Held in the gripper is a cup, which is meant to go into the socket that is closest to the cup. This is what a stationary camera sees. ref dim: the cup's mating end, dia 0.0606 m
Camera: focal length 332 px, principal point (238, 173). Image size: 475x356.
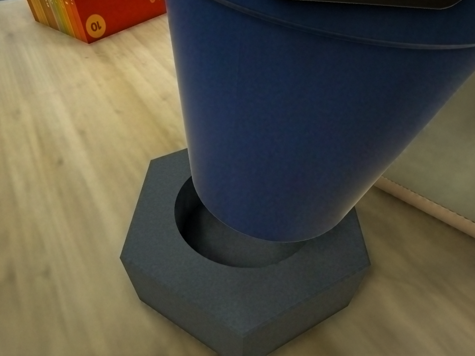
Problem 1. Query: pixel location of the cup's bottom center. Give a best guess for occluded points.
(271, 174)
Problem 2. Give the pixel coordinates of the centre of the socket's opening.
(245, 204)
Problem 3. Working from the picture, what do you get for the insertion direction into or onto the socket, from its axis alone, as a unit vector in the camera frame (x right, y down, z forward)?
[0.00, 0.71, 0.71]
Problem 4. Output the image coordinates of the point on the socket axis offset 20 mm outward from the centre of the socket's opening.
(246, 172)
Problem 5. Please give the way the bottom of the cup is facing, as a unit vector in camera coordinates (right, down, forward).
[-0.12, 0.67, 0.74]
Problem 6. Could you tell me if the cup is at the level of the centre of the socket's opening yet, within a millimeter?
no
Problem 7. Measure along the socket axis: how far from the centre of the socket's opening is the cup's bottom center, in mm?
31 mm
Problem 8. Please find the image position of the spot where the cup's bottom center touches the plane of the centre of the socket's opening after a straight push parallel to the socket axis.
(266, 227)
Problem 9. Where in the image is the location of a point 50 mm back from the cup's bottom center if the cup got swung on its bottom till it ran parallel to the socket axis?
(286, 30)
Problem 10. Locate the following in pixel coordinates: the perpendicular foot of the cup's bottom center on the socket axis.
(247, 151)
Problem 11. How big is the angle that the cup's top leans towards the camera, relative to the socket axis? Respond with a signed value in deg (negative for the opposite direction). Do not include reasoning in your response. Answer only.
+2
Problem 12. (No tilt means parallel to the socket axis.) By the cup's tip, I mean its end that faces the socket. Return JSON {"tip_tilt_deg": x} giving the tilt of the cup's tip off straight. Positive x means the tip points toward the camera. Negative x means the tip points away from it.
{"tip_tilt_deg": -2}
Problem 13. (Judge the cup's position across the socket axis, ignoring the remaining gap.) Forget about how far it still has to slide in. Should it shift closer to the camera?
No
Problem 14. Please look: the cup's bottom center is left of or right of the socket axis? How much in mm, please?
right, 9 mm
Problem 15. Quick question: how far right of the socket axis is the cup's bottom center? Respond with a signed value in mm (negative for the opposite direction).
+9
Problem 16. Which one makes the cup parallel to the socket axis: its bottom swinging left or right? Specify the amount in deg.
right, 7°
